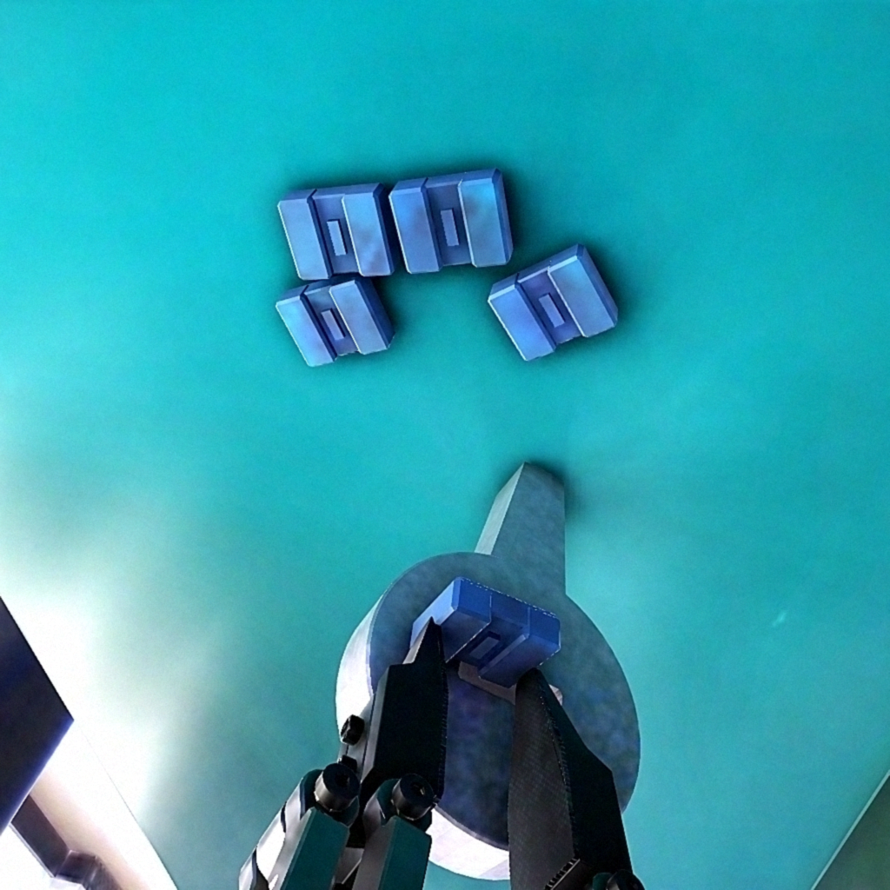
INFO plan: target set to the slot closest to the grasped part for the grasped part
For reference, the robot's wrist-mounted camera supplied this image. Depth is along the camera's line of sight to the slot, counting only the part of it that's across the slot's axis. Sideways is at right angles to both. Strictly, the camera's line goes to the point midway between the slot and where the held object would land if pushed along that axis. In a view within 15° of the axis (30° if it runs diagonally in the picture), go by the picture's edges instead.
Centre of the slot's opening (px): [511, 684]
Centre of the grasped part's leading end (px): [461, 655]
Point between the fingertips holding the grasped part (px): [478, 647]
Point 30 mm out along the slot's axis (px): [576, 628]
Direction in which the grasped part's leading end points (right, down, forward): [-0.47, 0.61, 0.64]
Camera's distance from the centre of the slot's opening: 21.0 cm
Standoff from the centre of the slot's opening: 1.0 mm
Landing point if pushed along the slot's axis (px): [459, 657]
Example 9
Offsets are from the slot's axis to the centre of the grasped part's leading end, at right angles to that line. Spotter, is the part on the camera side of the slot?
Yes
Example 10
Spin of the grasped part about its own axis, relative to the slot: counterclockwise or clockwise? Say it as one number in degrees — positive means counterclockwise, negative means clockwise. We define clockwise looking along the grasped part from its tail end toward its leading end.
7.3
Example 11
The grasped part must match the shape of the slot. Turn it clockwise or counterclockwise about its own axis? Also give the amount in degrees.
Clockwise, 7.3°
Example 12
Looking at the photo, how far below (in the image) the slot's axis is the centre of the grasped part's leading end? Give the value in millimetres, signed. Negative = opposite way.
-13.8
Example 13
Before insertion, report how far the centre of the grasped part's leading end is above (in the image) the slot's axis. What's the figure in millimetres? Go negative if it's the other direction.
13.8
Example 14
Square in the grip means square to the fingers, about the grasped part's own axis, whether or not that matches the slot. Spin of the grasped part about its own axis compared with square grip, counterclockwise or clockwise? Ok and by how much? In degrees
Counterclockwise, 7.0°
